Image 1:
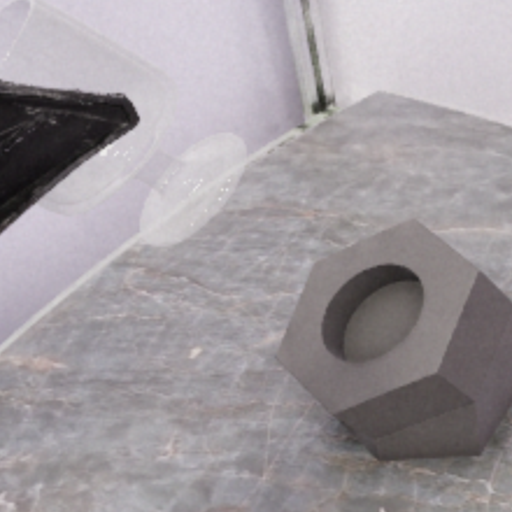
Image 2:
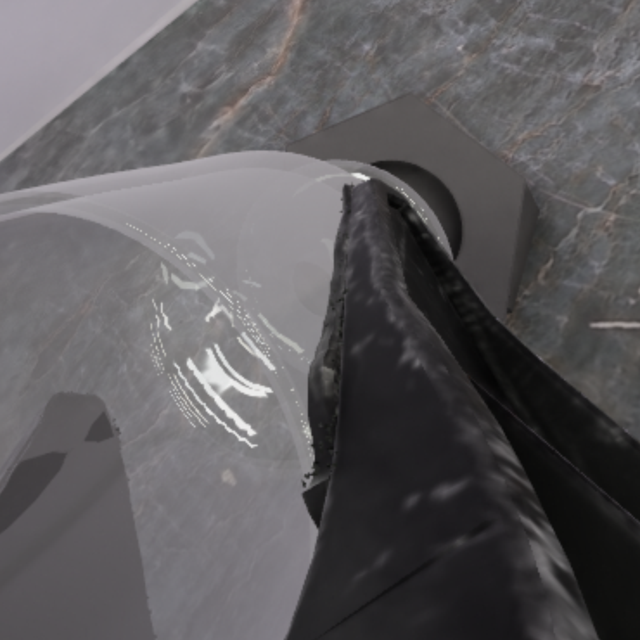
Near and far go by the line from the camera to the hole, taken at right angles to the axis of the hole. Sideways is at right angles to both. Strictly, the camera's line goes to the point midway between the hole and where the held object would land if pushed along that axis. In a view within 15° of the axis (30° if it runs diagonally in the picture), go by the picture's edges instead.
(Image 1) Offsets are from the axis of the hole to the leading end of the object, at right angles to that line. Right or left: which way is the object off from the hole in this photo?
It's off to the right.

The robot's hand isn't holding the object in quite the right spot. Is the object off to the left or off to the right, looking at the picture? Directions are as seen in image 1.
It's off to the right.

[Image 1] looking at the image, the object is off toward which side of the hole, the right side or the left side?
the right side

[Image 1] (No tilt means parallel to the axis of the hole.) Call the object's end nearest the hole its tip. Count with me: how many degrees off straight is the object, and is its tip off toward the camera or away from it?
8 degrees, toward the camera.

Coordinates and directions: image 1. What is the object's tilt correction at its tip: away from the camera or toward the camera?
The tip needs 8° away from the camera.

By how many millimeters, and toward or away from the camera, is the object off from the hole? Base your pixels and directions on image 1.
6.6 mm toward the camera.
